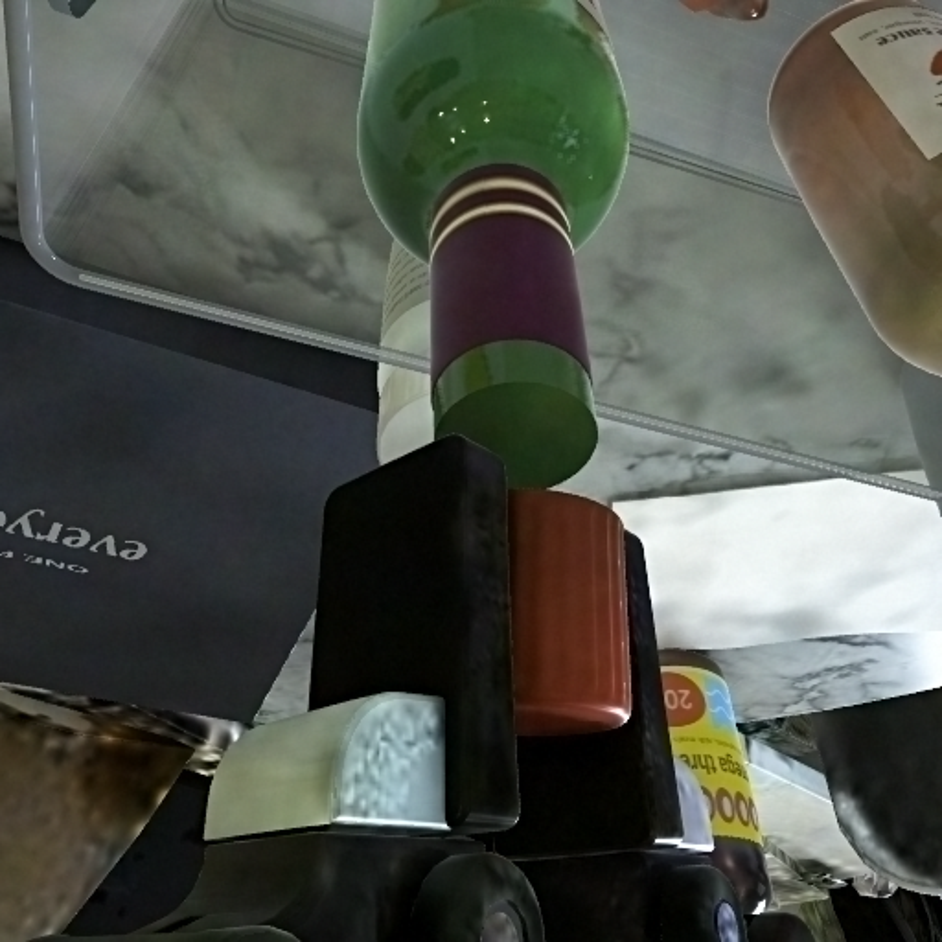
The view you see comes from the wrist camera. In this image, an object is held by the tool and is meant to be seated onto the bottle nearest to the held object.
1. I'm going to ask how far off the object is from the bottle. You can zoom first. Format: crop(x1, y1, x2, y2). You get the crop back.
crop(260, 280, 740, 760)
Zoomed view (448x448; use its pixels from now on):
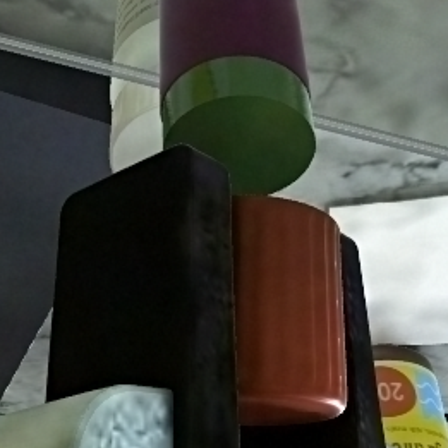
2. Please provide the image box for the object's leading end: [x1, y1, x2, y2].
[147, 192, 339, 263]
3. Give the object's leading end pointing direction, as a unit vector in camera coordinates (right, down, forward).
[0.04, -0.90, 0.43]
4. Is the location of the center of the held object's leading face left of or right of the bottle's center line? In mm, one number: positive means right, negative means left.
-0.3
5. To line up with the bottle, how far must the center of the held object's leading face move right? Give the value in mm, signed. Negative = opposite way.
0.3
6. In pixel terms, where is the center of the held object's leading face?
(242, 232)
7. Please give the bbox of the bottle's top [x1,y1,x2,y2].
[162, 95, 316, 201]
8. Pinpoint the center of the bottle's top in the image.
(239, 152)
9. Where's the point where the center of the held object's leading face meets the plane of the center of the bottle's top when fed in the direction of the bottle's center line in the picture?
(237, 159)
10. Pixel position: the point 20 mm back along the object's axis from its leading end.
(240, 396)
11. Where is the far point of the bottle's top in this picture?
(242, 201)
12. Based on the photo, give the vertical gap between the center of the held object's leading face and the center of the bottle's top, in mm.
12.3 mm
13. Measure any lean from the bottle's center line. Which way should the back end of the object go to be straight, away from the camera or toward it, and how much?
Toward the camera, 16 degrees.
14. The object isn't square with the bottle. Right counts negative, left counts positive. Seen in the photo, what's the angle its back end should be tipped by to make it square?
-5°
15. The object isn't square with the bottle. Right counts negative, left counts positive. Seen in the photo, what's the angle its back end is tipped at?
5°
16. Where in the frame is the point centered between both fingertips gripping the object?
(215, 219)
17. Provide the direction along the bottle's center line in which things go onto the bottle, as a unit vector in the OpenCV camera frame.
[-0.02, -0.75, 0.66]
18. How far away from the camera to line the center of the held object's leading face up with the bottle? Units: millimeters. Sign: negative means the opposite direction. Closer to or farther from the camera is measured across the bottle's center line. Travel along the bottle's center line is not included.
-1.5
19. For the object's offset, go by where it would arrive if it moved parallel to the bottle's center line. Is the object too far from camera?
Yes
